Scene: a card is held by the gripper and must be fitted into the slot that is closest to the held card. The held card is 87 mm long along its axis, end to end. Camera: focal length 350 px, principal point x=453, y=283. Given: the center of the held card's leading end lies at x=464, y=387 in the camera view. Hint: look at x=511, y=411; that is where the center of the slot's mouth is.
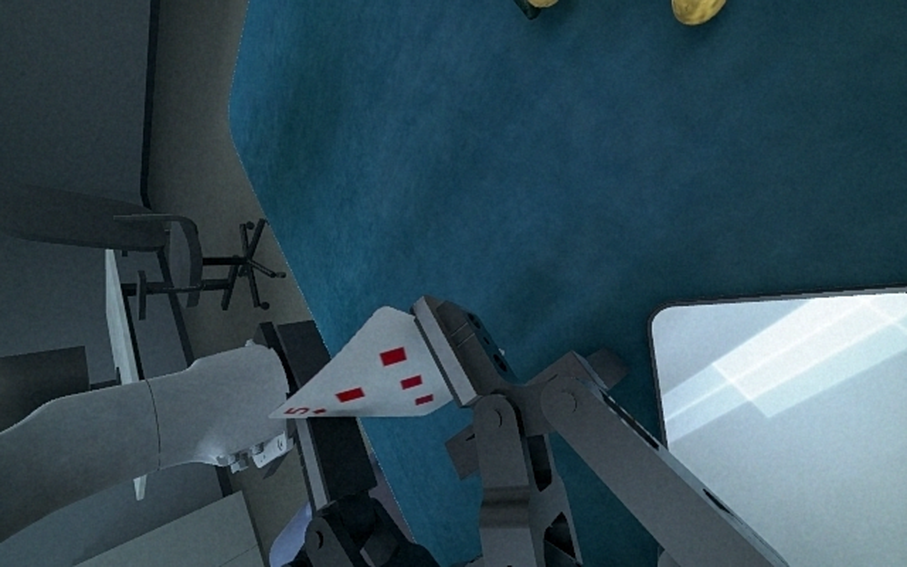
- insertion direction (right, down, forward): [0.51, 0.31, 0.80]
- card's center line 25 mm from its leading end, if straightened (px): x=436, y=382
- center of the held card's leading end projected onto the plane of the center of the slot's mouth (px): x=471, y=388
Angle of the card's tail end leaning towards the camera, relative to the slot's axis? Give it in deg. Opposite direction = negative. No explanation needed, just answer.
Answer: -0.3
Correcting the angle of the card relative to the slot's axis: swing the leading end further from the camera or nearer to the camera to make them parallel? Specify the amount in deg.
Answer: 0.3 degrees further
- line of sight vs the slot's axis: 22.1 degrees
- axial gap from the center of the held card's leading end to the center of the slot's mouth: 6.9 mm
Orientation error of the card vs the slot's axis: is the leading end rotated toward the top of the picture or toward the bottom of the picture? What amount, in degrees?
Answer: 0.4 degrees up
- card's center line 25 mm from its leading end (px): x=436, y=383
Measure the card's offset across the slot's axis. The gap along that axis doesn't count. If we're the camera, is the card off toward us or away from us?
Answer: away from us
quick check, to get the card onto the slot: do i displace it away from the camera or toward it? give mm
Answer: toward the camera, 22.5 mm
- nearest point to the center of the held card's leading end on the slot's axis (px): x=506, y=411
